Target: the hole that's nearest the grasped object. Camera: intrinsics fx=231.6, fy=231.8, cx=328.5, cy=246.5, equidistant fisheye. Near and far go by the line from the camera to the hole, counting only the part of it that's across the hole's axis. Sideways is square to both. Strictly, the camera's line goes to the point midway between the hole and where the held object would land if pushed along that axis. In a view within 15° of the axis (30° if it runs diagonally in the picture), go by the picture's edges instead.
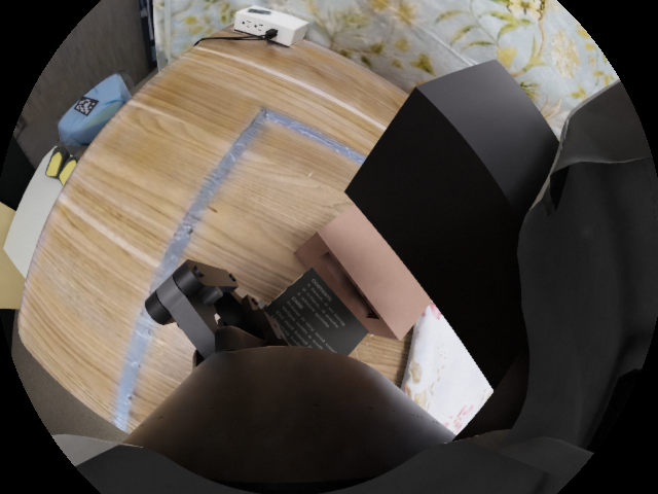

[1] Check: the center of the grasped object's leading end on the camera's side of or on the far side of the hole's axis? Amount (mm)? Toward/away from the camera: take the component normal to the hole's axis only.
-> Can't tell exactly from this view: probably between 11 mm to the camera's side and 0 mm. A closer look or another angle would help.
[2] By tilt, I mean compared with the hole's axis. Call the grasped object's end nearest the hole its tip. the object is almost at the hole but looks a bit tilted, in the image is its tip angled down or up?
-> its tip is angled up.
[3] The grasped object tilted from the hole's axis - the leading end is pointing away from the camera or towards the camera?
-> Away
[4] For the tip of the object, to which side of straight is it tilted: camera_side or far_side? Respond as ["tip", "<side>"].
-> ["tip", "far_side"]
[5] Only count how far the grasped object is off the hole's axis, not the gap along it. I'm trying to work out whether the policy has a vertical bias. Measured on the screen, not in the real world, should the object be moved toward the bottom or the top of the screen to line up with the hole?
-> Top
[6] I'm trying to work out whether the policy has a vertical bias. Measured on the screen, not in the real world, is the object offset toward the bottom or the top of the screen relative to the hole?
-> Bottom
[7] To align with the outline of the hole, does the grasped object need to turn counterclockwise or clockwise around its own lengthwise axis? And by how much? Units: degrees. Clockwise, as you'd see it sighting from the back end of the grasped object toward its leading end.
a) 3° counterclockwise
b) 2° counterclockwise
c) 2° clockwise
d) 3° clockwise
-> d
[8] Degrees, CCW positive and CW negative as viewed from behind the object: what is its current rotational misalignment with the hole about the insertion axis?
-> 3°
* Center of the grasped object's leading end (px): (336, 302)
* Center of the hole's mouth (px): (348, 287)
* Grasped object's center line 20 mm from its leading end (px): (319, 318)
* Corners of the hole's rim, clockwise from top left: (318, 257), (328, 251), (379, 319), (365, 317)
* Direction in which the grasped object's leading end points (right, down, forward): [0.67, -0.58, 0.46]
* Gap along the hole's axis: 17 mm
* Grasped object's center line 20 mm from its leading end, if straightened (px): (318, 318)
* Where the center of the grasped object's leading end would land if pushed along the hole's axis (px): (350, 288)
